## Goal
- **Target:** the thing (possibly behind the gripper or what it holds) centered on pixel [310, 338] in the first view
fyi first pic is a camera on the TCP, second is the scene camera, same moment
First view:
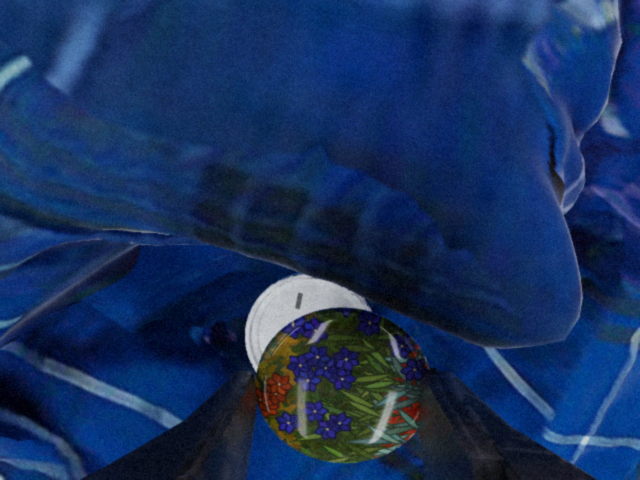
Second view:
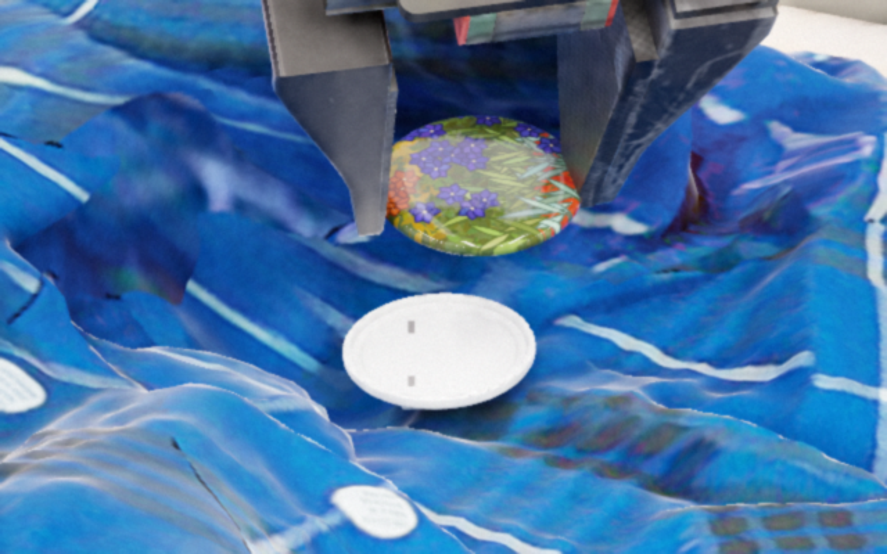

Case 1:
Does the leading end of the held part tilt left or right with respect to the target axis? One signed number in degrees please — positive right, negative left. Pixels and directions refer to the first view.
-1
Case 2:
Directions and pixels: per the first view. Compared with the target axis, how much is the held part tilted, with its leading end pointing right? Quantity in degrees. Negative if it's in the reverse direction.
-1
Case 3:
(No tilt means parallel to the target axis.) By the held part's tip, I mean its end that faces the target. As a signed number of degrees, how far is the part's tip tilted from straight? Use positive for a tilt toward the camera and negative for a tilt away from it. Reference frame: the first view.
+10°
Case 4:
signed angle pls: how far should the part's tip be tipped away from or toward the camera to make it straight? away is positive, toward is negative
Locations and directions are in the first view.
+10°
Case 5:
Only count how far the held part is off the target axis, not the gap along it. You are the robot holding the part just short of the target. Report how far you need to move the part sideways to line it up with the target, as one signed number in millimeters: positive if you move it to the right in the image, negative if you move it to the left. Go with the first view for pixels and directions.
-10.4 mm
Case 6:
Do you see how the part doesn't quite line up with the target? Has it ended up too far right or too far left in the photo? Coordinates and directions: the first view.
It's ended up too far right.
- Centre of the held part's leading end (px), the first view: (343, 385)
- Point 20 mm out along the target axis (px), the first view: (306, 361)
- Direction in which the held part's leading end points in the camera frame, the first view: [0.04, -0.32, 0.95]
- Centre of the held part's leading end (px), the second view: (479, 189)
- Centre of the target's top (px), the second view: (438, 343)
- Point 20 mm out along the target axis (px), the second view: (434, 265)
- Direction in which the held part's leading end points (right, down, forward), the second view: [0.00, 0.74, 0.67]
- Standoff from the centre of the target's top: 37.0 mm
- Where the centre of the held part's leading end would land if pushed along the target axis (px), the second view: (486, 336)
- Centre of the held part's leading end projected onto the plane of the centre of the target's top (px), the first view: (344, 339)
